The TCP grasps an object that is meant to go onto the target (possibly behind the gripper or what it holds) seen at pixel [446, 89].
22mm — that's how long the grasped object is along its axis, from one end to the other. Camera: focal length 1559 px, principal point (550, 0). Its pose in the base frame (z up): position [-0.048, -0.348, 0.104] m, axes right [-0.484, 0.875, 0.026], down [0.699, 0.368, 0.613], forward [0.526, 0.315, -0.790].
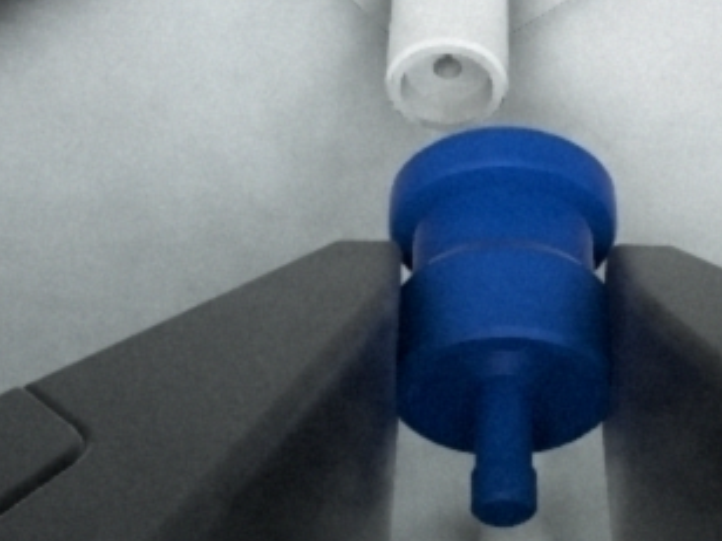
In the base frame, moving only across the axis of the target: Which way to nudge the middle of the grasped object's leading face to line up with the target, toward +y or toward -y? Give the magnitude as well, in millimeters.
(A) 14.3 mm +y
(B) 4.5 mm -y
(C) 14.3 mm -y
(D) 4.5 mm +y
B
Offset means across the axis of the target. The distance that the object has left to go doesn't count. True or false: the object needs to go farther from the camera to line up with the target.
False
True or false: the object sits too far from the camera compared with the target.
True
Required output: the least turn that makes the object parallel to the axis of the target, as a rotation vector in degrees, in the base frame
[3, -5, 0]
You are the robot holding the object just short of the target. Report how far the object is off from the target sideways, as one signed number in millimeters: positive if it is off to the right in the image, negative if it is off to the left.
+3.8 mm
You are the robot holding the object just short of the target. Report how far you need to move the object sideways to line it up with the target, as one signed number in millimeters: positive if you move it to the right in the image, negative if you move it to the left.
-3.8 mm
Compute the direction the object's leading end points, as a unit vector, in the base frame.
[-0.09, -0.05, -0.99]
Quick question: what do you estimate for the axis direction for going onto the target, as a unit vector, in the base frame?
[0.00, 0.00, -1.00]
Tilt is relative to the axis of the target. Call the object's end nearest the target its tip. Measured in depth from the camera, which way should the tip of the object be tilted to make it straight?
Away from the camera
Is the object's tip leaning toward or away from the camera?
It's leaning toward the camera.
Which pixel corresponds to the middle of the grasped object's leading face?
(502, 196)
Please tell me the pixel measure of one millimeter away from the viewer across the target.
11.2
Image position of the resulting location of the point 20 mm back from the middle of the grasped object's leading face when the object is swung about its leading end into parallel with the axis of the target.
(503, 458)
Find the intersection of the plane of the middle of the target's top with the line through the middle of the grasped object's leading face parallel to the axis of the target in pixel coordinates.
(502, 116)
